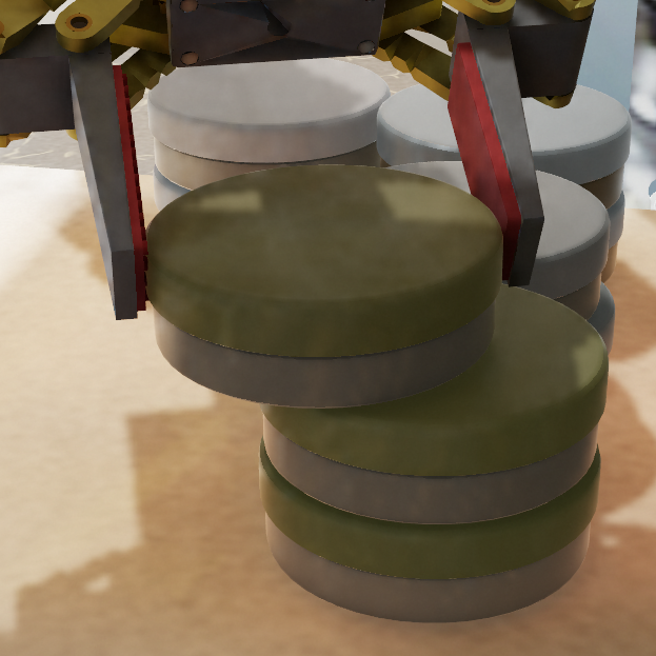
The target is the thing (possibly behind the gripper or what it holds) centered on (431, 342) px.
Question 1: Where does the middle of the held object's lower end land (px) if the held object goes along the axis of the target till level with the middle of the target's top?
(324, 334)
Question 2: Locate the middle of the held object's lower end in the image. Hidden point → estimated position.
(324, 329)
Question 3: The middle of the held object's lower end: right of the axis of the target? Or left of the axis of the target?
Left
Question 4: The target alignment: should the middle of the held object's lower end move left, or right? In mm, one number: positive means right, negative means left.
24
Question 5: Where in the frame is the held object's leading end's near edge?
(318, 411)
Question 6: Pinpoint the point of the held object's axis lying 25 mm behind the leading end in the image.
(322, 226)
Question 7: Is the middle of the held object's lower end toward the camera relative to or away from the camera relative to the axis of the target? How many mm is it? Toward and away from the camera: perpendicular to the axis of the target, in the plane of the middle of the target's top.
Away, 3 mm
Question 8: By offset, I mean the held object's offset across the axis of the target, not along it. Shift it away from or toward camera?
Toward
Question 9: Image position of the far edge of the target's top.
(427, 272)
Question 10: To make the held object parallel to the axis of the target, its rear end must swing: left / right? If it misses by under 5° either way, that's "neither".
neither
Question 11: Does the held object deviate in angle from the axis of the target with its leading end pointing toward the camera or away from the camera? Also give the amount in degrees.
Away, 1.3°
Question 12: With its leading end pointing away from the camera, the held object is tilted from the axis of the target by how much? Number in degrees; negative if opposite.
1.3
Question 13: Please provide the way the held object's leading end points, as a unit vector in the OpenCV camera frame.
[0.02, 0.87, 0.49]
